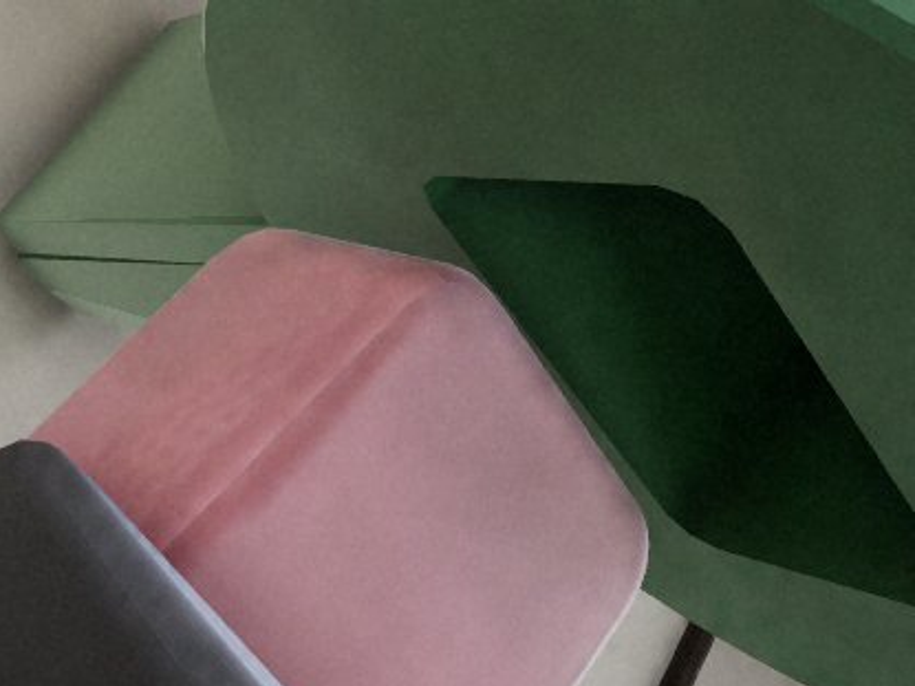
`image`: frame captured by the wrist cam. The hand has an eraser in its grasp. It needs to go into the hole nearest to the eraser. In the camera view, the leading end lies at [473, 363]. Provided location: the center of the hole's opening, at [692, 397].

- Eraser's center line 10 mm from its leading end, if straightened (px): [345, 522]

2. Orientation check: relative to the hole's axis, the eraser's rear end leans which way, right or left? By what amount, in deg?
0 deg

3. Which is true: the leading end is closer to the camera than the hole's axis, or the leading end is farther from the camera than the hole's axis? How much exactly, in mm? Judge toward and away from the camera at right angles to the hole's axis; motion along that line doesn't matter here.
4 mm farther

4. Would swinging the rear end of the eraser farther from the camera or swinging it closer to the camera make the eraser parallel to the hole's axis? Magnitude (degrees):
1 deg closer
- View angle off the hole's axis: 67 deg
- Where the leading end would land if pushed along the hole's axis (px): [518, 307]

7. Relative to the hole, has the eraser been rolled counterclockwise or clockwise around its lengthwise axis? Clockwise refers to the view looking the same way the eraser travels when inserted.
Clockwise

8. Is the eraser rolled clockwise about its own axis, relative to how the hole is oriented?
Yes
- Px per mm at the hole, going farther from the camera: 9.1

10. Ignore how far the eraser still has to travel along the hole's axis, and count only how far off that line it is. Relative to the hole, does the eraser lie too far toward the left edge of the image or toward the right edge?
It lies too far toward the left edge.

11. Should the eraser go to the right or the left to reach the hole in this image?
The right
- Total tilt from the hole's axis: 1 deg
